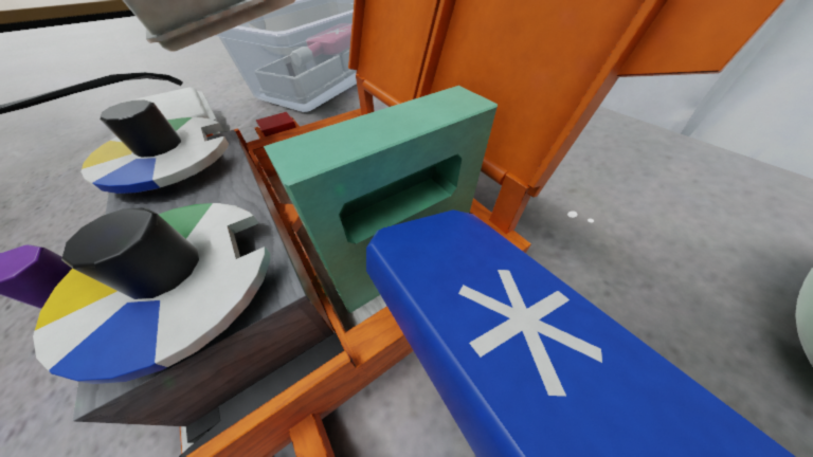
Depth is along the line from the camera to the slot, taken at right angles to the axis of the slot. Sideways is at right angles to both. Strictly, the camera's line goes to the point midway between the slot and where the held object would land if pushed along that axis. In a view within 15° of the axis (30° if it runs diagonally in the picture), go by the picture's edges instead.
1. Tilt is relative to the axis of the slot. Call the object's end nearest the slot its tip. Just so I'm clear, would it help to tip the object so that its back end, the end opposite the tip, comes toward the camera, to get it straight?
No

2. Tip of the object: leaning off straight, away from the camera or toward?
Away

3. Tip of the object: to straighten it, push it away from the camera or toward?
Toward

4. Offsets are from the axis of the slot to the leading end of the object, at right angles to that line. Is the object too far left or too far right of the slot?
left

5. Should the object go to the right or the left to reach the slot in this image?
The right

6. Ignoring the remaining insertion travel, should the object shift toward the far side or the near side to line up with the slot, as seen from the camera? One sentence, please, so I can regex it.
It should shift toward the near side.

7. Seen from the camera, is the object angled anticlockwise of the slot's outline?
No

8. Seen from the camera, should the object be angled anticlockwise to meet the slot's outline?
Yes
